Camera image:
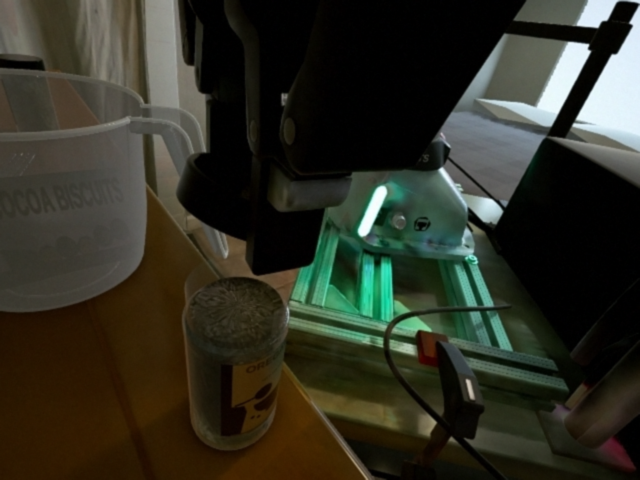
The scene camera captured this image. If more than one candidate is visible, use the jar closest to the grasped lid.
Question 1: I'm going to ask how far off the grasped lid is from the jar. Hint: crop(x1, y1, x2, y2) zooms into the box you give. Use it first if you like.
crop(80, 90, 350, 360)
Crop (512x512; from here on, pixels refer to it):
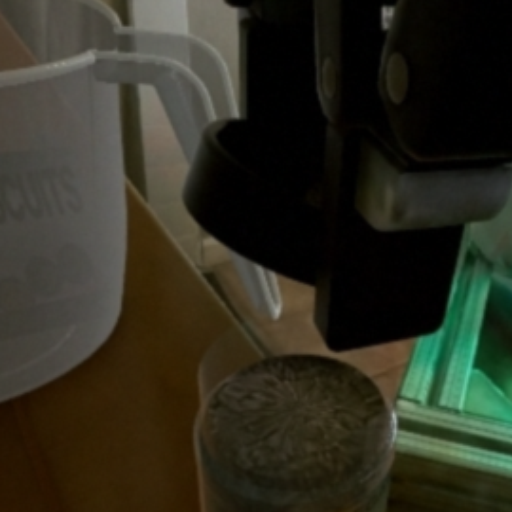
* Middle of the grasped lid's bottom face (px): (305, 231)
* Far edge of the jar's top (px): (302, 353)
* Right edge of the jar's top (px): (386, 408)
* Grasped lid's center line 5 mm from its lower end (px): (315, 208)
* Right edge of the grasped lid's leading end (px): (413, 269)
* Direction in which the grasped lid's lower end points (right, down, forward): [-0.43, 0.84, 0.34]
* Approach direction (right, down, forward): [-0.16, 0.83, 0.54]
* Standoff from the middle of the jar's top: 42 mm
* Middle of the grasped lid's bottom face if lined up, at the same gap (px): (306, 244)
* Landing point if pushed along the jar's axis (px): (299, 393)

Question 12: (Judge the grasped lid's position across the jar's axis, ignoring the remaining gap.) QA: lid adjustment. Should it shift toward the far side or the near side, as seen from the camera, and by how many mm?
Near side, 5 mm

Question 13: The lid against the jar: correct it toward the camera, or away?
toward the camera

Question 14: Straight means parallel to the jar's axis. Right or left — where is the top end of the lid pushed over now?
It is pushed over to the right.

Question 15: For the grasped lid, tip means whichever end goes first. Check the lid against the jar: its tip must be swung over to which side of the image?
Right

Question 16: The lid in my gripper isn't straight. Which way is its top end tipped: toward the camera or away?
Away from the camera.
